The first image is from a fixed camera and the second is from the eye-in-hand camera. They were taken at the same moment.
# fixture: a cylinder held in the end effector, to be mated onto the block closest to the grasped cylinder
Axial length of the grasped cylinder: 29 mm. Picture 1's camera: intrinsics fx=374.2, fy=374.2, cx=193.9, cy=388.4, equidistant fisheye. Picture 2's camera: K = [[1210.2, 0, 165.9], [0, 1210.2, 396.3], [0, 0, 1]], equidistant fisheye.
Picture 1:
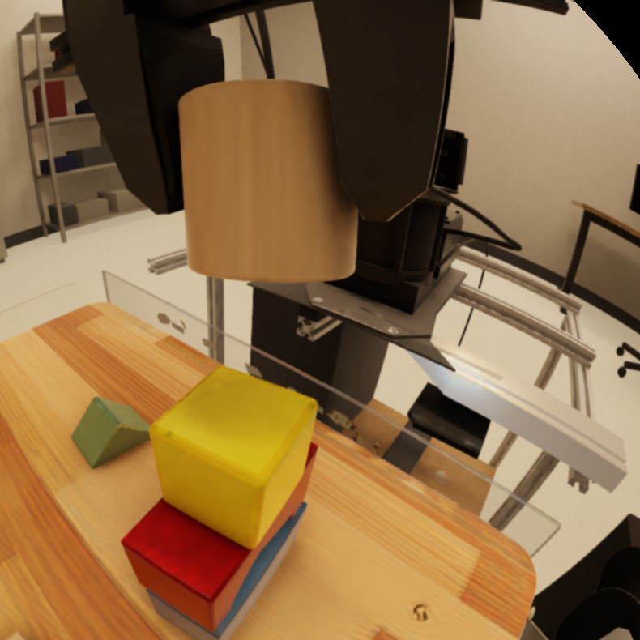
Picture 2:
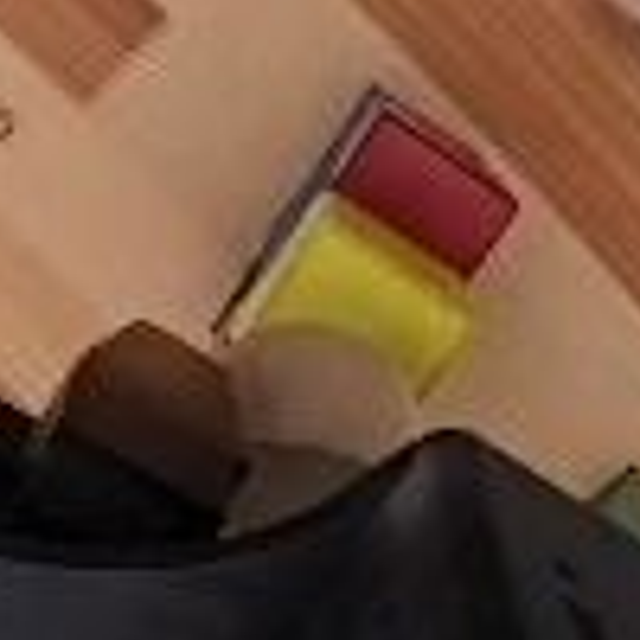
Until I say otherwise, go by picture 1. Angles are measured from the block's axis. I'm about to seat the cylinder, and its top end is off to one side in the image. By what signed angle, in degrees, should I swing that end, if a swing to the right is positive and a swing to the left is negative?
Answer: 2°

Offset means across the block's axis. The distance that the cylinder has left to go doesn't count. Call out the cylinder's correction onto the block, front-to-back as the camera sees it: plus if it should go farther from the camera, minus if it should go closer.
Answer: -1.0 mm

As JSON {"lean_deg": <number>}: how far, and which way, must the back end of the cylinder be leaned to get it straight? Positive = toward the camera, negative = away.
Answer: {"lean_deg": 9}

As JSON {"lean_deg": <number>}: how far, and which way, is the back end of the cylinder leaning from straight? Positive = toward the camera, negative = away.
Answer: {"lean_deg": -9}

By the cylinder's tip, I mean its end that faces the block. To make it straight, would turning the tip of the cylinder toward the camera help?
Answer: No

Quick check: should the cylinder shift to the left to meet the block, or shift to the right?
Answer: It should shift to the left.
